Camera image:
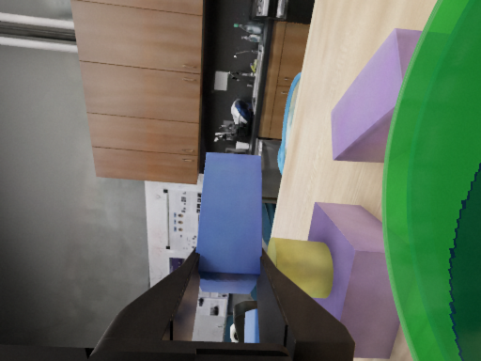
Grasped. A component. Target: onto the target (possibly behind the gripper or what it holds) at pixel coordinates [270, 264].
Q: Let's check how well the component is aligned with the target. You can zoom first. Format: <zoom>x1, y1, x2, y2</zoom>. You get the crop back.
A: <zoom>140, 150, 330, 340</zoom>
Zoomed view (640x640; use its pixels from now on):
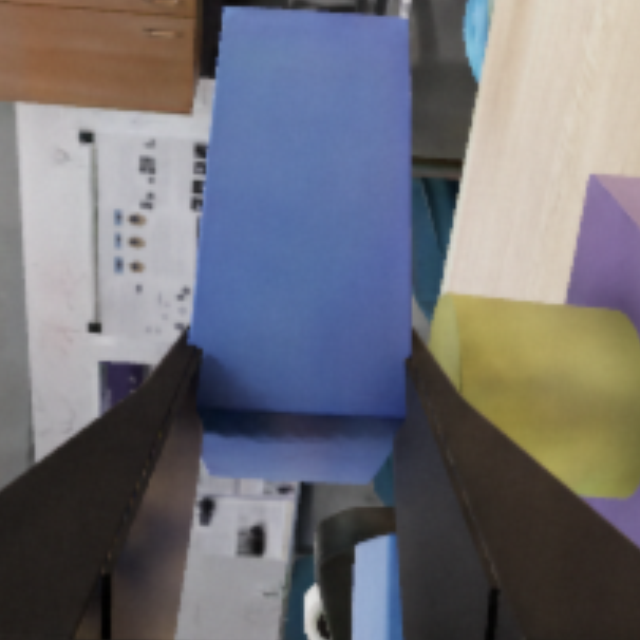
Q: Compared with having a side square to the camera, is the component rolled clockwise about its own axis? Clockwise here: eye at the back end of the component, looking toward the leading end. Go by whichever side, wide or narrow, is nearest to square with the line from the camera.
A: No
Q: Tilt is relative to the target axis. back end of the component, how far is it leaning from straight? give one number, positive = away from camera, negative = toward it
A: +2°
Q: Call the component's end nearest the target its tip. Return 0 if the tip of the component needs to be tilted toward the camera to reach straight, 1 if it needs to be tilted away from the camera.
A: 1
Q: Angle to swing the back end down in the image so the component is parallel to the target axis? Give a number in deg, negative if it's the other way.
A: -1
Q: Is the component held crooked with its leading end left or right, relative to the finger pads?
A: Right
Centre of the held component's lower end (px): [388, 267]
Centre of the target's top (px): [440, 384]
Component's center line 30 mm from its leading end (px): [246, 260]
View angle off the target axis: 79°
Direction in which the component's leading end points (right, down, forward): [1.00, 0.06, 0.04]
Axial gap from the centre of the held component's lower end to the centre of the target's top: 12 mm
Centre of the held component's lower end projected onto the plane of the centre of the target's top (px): [446, 270]
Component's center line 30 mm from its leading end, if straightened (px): [246, 258]
